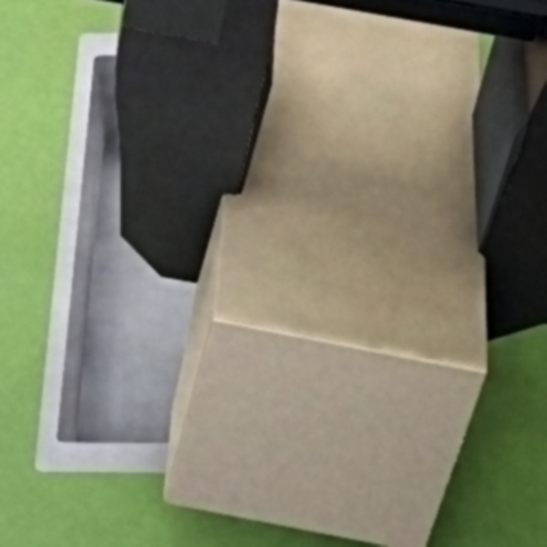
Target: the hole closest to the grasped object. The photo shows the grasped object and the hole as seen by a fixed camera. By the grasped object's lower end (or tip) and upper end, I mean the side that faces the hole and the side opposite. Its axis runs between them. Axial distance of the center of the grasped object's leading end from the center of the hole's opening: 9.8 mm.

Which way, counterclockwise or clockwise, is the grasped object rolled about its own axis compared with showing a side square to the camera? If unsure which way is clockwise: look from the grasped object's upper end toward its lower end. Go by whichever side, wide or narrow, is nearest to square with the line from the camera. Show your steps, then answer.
Across its lower end, its midline runs from (180, 318) to (424, 365)
Square to the camera, that would run from (183, 306) to (423, 378)
So it's rolled about 9° counterclockwise
So: Counterclockwise
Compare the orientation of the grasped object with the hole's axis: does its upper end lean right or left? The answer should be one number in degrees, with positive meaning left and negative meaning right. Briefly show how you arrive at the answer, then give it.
Lower end at (302, 341)
20 mm back along its center line: (339, 215)
If it were straight, that would be at (297, 226)
The difference has a component of 42.9 px right
At about 8.76 px/mm, that's 42.9 / 8.76 = 4.9 mm
Its upper end leans asin(4.9 / 20) = 14° that way, so its lower end points left
So: -14
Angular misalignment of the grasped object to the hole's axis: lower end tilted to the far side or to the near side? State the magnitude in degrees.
6° to the near side
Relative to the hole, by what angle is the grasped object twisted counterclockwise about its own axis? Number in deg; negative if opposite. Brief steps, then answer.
Across its lower end, its midline runs from (180, 318) to (424, 365)
Matched to the hole, that would run from (180, 320) to (424, 363)
So it's rolled about 2° clockwise
So: -2
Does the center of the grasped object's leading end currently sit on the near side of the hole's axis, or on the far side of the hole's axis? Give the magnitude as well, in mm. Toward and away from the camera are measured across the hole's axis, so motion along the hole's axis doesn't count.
27.4 mm to the near side
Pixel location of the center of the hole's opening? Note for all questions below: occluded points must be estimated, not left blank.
(212, 236)
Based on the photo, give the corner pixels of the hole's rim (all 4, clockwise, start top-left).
(94, 55), (351, 53), (347, 444), (56, 442)
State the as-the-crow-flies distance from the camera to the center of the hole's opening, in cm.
38.4 cm
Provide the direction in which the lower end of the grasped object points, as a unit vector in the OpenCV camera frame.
[-0.14, 0.78, 0.61]
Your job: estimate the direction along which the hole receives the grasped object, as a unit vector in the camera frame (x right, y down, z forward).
[0.11, 0.72, 0.69]
